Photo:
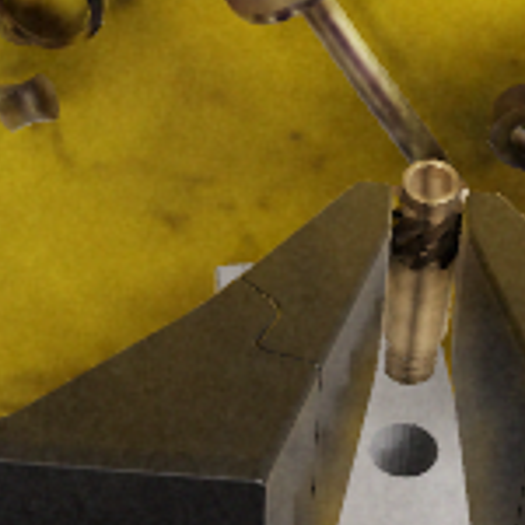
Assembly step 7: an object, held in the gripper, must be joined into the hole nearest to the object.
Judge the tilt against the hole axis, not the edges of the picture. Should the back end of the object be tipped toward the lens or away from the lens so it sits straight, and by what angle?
Away from the lens, 8.1°

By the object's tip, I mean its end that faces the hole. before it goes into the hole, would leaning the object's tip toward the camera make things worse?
no

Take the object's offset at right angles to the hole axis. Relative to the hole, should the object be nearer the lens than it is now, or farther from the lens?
Nearer

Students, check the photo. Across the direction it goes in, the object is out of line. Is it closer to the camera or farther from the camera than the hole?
Farther

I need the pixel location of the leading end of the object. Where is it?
[409, 361]

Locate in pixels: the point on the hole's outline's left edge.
[368, 446]

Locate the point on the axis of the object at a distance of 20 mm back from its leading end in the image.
[421, 257]

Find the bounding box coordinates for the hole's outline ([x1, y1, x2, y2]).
[368, 422, 438, 477]

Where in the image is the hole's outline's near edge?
[400, 477]

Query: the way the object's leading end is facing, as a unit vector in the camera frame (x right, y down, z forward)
[-0.10, 0.60, 0.80]

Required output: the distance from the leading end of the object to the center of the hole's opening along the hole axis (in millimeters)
12.4

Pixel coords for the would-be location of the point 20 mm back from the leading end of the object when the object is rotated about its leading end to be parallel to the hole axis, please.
[422, 238]

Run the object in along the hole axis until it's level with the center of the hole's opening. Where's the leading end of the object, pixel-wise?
[401, 429]
